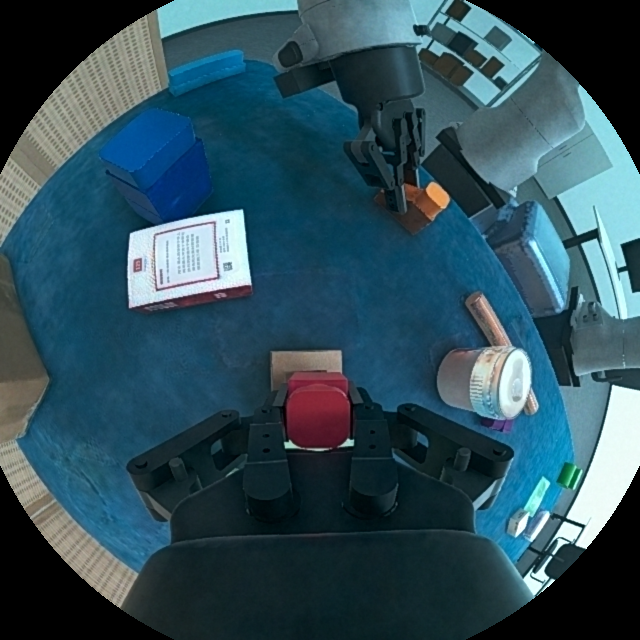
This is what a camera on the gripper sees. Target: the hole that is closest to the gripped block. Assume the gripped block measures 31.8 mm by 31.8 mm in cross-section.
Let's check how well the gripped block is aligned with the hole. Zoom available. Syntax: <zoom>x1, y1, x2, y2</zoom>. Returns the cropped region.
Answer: <zoom>270, 340, 400, 470</zoom>
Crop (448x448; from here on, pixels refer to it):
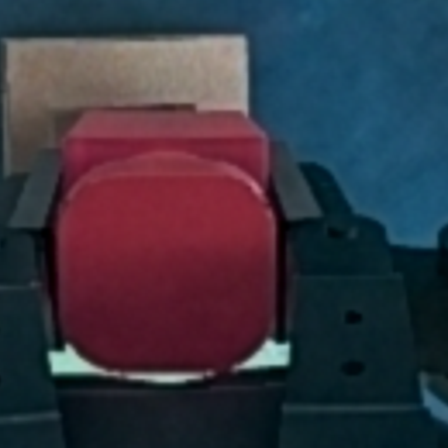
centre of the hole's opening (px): [124, 180]
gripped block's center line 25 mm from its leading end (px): [165, 218]
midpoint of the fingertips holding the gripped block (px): [165, 206]
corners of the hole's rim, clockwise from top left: [46, 109], [195, 102], [198, 245], [52, 256]
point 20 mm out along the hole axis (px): [142, 198]
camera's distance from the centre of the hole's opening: 18.3 cm
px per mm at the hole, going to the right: 4.6
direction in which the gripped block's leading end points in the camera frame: [-0.01, 0.11, 0.99]

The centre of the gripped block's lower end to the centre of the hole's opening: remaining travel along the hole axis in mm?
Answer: Unclear when looking along the axis: probably 10 to 30 mm. A look from the side would settle it.
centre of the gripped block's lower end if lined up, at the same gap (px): [138, 194]
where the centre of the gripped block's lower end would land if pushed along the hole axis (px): [149, 175]
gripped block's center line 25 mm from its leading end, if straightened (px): [198, 216]

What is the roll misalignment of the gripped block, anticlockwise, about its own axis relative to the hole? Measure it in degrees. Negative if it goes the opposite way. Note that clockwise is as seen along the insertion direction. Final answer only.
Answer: -1

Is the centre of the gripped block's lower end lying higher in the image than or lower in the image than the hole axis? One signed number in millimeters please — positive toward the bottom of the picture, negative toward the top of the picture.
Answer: -0.8

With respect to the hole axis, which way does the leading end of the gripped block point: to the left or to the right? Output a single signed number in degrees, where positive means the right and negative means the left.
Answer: 13

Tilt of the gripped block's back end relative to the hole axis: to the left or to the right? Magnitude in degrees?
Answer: left, 13 degrees
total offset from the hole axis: 5.5 mm
